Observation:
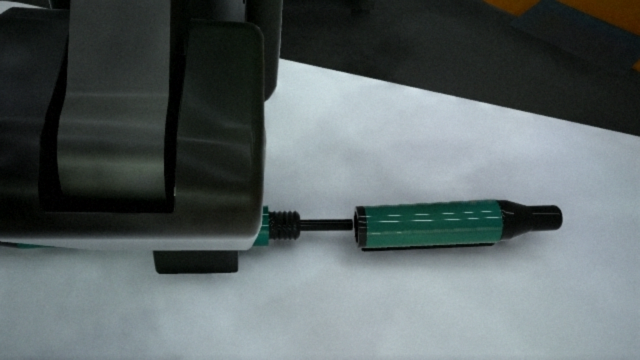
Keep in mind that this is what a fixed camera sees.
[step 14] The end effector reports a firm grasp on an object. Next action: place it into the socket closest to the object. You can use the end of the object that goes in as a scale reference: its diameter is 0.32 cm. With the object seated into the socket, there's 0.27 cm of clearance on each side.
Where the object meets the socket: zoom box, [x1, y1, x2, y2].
[270, 150, 390, 270]
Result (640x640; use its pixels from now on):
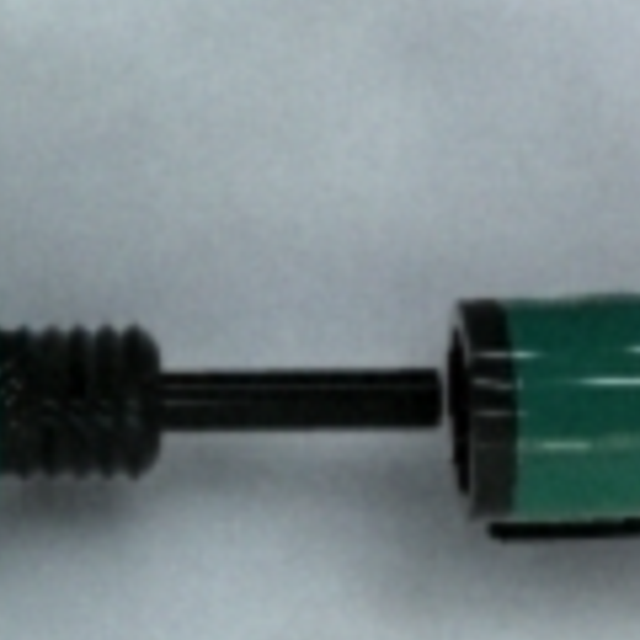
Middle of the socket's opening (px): [460, 412]
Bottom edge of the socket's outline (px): [465, 498]
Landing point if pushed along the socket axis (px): [449, 398]
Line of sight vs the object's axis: 81°
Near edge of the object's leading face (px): [442, 398]
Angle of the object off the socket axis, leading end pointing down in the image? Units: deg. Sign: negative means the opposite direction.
2
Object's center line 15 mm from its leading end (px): [148, 402]
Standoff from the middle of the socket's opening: 0.001 m
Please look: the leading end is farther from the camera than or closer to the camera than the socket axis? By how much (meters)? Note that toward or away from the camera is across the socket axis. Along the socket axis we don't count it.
Hard to tell from this view: somewhere between 0.003 m closer and 0.007 m farther. I'd look again from closer, or from another side.
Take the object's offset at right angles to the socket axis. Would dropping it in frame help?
Yes
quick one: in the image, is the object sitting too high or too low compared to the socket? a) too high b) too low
a
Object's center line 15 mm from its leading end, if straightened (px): [148, 414]
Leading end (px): [437, 399]
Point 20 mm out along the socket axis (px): [62, 433]
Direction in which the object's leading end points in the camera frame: [0.99, 0.00, 0.11]
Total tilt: 4°
